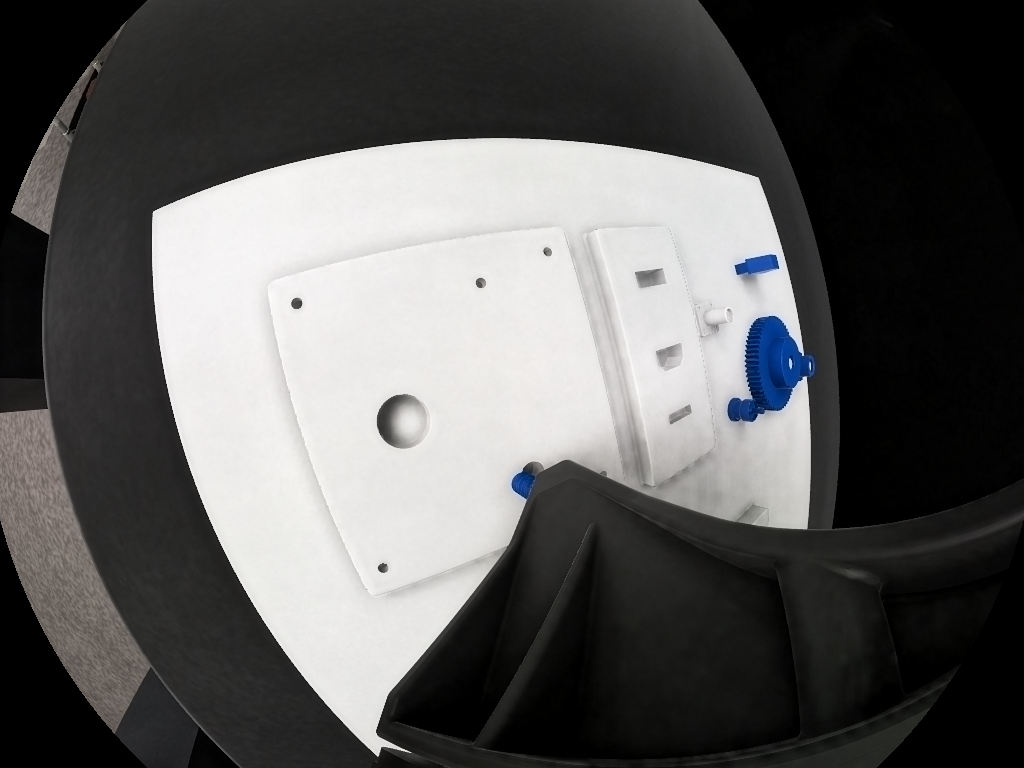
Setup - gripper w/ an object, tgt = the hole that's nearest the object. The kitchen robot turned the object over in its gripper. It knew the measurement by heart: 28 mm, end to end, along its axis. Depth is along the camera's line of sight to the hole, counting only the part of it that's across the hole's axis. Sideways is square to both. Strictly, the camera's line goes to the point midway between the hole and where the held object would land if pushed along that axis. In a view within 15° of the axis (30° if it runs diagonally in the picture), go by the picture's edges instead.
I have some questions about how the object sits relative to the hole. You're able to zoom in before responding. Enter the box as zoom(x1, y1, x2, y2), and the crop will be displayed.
zoom(460, 430, 560, 530)
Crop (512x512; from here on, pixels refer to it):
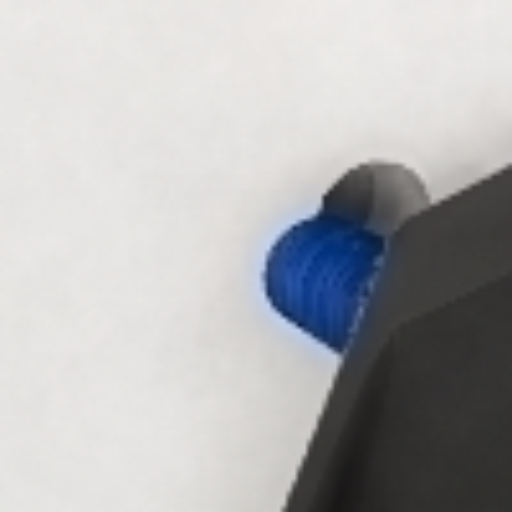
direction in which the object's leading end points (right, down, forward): [-0.39, -0.01, 0.92]
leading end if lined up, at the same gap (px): (392, 231)
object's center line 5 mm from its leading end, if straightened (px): (347, 286)
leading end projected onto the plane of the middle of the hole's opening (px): (301, 259)
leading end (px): (316, 268)
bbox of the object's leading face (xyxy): [261, 211, 370, 324]

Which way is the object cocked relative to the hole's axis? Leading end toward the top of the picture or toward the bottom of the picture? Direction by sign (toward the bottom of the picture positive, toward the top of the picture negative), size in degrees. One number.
-0.7

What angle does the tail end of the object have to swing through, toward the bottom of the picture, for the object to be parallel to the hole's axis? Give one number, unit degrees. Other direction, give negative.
-0.7

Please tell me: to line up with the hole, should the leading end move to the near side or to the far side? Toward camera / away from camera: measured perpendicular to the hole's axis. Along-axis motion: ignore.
far side

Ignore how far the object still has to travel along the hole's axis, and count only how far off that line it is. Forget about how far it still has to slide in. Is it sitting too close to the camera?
Yes

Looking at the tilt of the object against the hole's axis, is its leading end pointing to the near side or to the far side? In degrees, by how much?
near side, 0.8 deg
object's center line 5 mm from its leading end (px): (348, 287)
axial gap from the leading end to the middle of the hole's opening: 2.5 mm
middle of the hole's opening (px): (376, 223)
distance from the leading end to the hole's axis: 6.1 mm
